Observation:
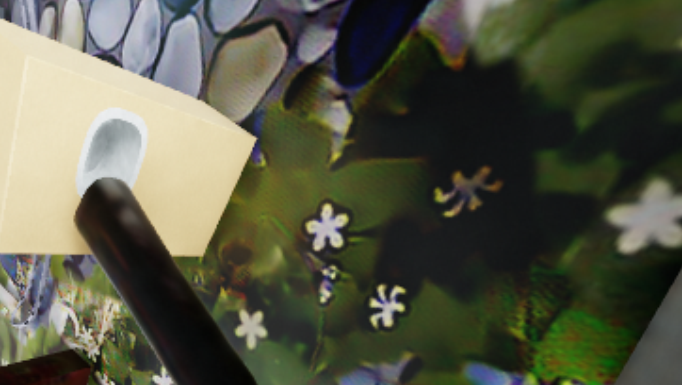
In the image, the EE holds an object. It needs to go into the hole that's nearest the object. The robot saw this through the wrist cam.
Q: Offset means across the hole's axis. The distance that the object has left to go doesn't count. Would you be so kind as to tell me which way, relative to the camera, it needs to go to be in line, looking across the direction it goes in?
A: Toward the camera
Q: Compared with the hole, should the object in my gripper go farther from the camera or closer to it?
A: It should go closer to the camera.
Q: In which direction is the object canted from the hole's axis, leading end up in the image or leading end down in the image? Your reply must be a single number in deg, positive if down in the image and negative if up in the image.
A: -12
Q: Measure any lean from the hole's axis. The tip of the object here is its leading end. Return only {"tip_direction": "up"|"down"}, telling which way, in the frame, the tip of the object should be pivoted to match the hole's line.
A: {"tip_direction": "down"}
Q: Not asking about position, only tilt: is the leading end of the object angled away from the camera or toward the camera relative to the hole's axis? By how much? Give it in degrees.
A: Toward, 3°
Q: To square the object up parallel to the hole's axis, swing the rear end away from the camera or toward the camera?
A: Toward
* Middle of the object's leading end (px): (99, 203)
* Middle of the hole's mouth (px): (112, 160)
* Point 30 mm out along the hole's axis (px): (155, 198)
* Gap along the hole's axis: 3 mm
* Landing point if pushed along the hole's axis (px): (95, 199)
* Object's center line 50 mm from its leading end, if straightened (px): (170, 270)
